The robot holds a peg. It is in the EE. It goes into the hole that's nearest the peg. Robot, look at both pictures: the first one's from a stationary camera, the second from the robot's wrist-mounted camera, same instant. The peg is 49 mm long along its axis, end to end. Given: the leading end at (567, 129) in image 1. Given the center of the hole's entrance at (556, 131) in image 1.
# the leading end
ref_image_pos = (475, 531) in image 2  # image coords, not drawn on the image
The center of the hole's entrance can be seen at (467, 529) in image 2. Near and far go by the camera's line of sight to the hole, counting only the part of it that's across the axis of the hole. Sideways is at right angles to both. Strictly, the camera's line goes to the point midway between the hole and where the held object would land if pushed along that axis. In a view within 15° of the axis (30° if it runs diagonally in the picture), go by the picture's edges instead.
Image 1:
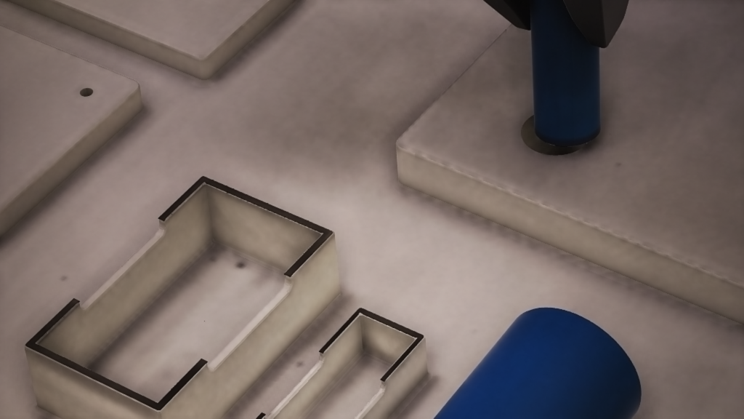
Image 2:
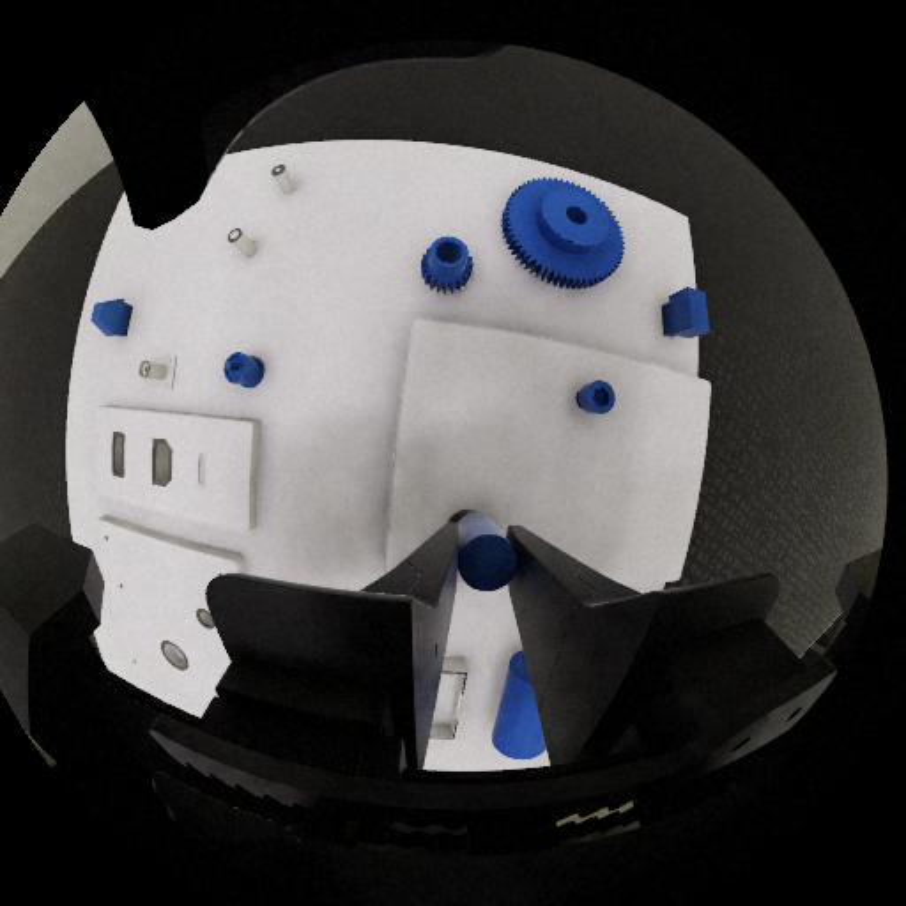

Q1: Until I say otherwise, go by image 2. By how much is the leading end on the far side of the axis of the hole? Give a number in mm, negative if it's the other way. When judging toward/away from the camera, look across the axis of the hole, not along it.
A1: 1.7

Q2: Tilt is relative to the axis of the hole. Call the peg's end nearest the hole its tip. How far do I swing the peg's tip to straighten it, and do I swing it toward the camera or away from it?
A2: 8°, toward the camera

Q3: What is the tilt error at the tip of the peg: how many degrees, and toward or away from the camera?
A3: 8° away from the camera

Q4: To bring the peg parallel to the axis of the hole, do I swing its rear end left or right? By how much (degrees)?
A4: 1 degree right

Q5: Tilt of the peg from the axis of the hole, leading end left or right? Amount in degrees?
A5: 1 degree right
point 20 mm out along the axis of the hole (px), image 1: (555, 67)
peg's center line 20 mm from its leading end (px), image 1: (565, 58)
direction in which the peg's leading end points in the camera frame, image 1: [0.07, 0.82, 0.56]
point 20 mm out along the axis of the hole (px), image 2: (473, 545)
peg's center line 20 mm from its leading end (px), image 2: (479, 542)
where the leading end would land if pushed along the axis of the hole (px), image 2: (475, 530)
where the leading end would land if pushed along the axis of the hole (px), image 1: (567, 136)

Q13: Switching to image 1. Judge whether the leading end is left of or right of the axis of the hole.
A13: right

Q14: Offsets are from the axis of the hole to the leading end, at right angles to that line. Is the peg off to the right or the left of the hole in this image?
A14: The right

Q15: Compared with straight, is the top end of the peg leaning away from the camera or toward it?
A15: Away
